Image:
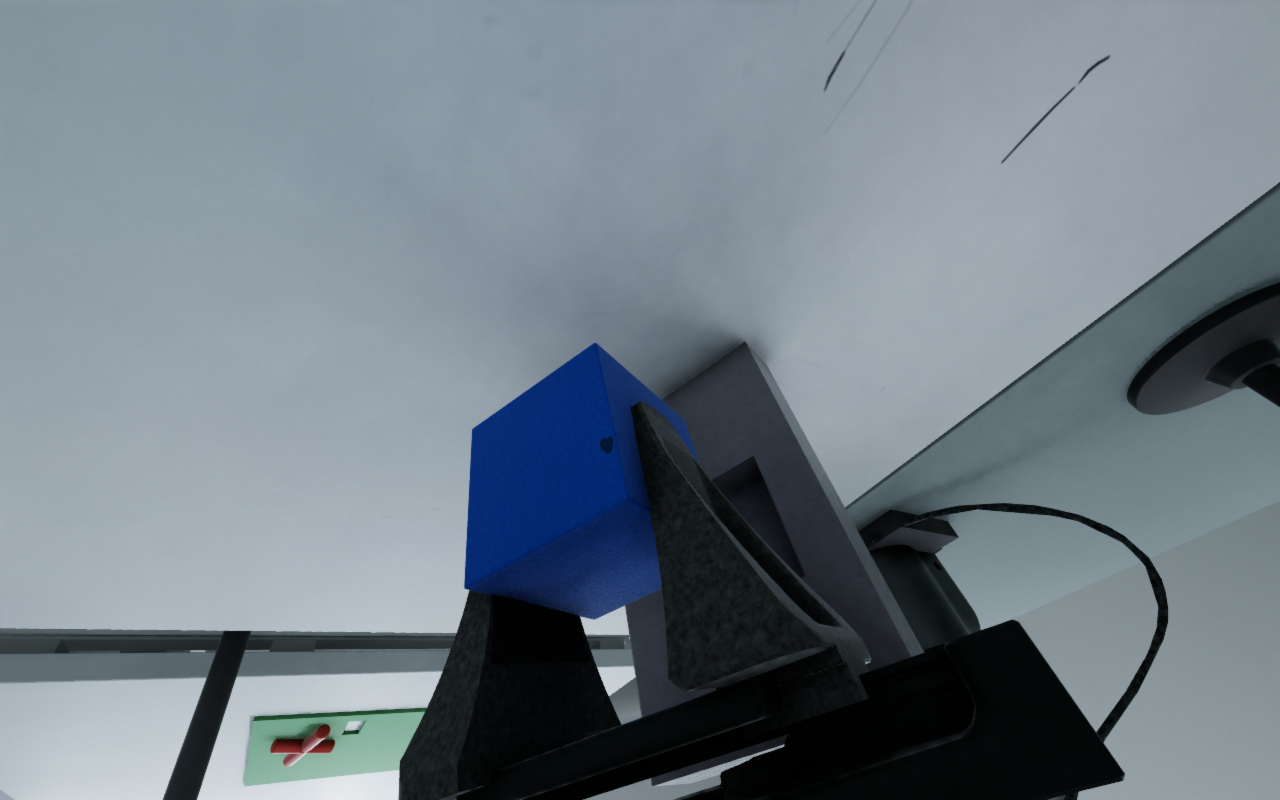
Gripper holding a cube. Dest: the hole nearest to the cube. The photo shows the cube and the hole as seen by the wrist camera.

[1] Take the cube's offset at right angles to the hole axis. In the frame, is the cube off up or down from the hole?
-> down
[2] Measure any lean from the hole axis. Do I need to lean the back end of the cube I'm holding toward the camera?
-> No.
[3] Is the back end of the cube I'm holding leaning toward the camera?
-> Yes.
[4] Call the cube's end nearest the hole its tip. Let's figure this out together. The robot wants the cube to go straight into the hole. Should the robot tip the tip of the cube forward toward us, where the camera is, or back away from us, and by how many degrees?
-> Forward toward us, 5 degrees.
